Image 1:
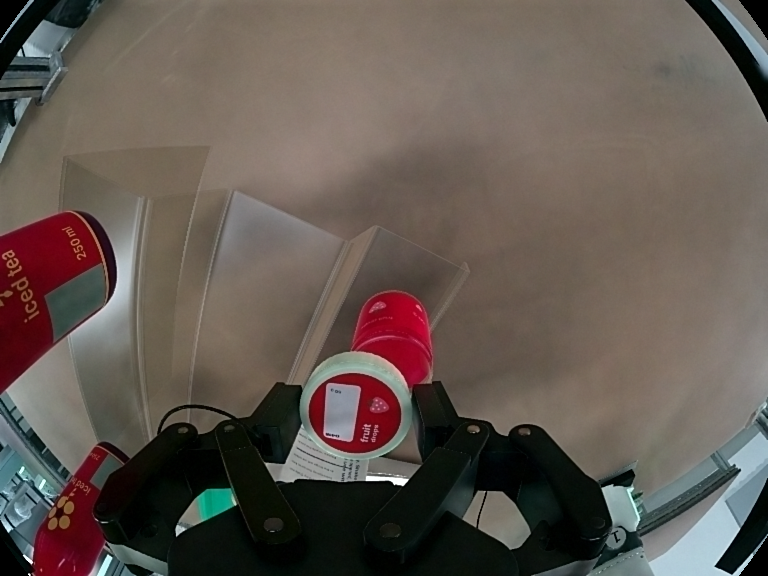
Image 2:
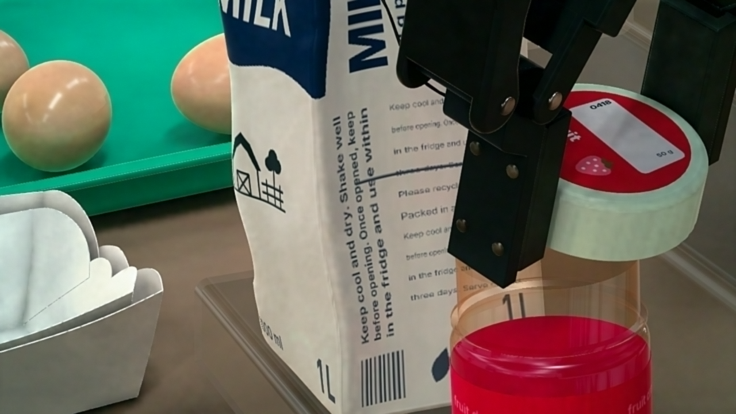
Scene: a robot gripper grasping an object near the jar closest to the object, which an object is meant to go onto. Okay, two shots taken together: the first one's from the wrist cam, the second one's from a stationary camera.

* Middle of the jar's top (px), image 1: [389, 390]
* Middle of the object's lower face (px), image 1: [357, 400]
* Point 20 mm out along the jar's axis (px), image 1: [388, 416]
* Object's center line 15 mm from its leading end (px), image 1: [355, 413]
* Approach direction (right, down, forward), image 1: [0.04, -0.40, 0.92]
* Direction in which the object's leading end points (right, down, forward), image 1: [-0.02, -0.09, 1.00]
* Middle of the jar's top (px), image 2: [547, 253]
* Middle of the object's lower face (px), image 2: [592, 196]
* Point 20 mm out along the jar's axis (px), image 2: [543, 180]
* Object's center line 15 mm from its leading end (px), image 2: [602, 149]
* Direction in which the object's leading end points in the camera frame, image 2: [-0.13, 0.80, 0.59]
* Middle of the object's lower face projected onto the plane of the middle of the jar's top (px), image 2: [593, 235]
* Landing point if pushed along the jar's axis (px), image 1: [359, 387]
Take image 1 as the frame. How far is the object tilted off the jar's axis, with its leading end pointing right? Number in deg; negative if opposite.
-2
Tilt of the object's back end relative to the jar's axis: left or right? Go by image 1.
Right
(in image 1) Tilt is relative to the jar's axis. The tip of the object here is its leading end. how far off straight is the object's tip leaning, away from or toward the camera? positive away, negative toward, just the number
+19°
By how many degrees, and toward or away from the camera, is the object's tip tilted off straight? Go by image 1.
19 degrees, away from the camera.
